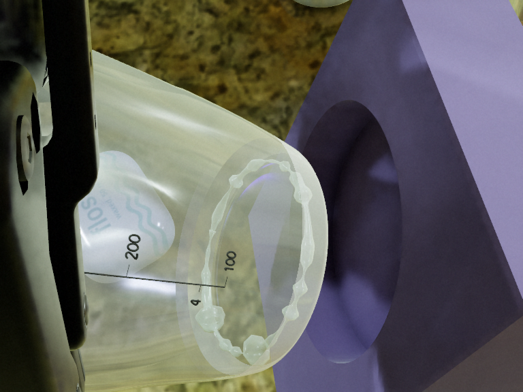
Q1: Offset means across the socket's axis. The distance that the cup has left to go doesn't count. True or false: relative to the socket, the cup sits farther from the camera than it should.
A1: True
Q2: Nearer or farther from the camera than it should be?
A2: farther
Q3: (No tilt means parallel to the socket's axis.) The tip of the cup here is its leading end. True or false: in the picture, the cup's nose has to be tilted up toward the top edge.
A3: True
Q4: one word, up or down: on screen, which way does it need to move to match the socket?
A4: up
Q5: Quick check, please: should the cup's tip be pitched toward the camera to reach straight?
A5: Yes
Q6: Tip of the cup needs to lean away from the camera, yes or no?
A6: No
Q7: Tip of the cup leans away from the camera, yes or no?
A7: Yes
